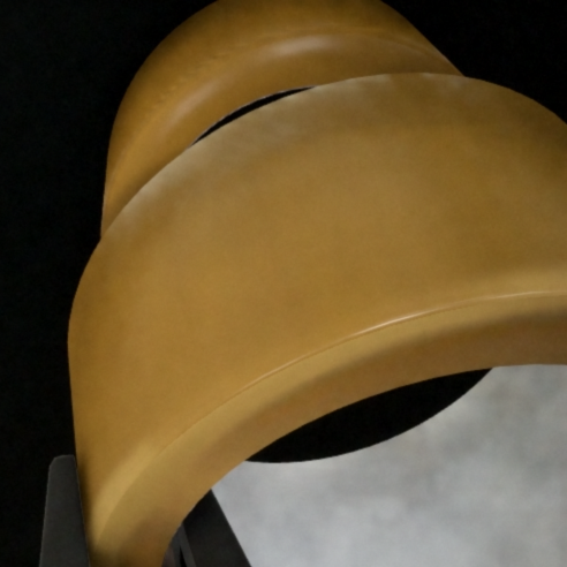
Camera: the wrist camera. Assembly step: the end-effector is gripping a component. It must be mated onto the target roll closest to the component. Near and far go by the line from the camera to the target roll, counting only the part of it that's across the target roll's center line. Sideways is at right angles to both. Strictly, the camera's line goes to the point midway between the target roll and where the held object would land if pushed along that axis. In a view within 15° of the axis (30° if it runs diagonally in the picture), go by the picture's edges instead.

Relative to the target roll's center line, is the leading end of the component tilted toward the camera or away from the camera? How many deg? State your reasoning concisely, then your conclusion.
If it were straight, the component would be seen about 35° from end-on
It's seen about 46° from end-on
Its rear end leans 46 - 35 = 11° away from the camera, so its leading end points toward the camera
Final answer: Toward, 11 degrees
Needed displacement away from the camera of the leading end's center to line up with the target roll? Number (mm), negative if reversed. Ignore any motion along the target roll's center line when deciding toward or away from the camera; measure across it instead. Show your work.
Leading end at (329, 333), target roll at (302, 251)
Gap along the axis ≈ 48.7 mm
Pushed straight on, it lands at (292, 216)
Its miss has a component of 36.1 px toward the camera
Scale that way ≈ 3.88 px/mm
Offset = 36.1 / 3.88 = 9.3 mm
Final answer: 9.3
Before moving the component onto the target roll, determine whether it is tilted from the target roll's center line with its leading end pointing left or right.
Left
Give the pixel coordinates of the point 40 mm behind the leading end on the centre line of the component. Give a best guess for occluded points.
(401, 511)
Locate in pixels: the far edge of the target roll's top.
(350, 400)
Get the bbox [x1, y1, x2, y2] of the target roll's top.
[100, 29, 515, 410]
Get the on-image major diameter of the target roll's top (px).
431 px
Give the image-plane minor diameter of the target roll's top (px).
365 px
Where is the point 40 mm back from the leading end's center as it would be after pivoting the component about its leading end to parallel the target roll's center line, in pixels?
(378, 484)
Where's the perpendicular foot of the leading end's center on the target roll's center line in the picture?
(341, 371)
